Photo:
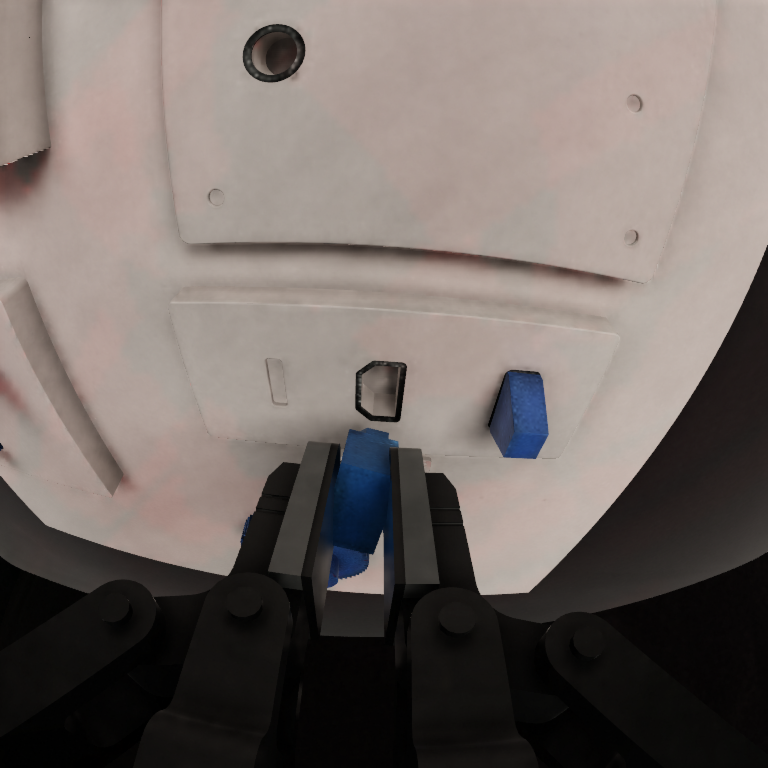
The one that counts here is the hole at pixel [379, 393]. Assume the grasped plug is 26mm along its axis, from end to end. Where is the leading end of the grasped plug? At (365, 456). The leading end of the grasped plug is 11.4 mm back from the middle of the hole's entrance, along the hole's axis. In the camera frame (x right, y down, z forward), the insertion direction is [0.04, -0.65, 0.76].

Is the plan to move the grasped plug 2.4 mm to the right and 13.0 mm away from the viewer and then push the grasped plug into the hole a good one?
Not yet. That move goes the wrong way. Swing the grasped plug's back end 25° away from the viewer, pivoting on its leading end. Shift the grasped plug 2.4 mm to the right and 13.0 mm toward the viewer. Then push it straight in.
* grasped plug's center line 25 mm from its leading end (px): (359, 508)
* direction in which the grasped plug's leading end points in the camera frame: [0.00, -0.28, 0.96]
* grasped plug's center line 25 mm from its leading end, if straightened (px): (358, 540)
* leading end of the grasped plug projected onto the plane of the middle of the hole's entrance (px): (368, 425)
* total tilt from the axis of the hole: 25°
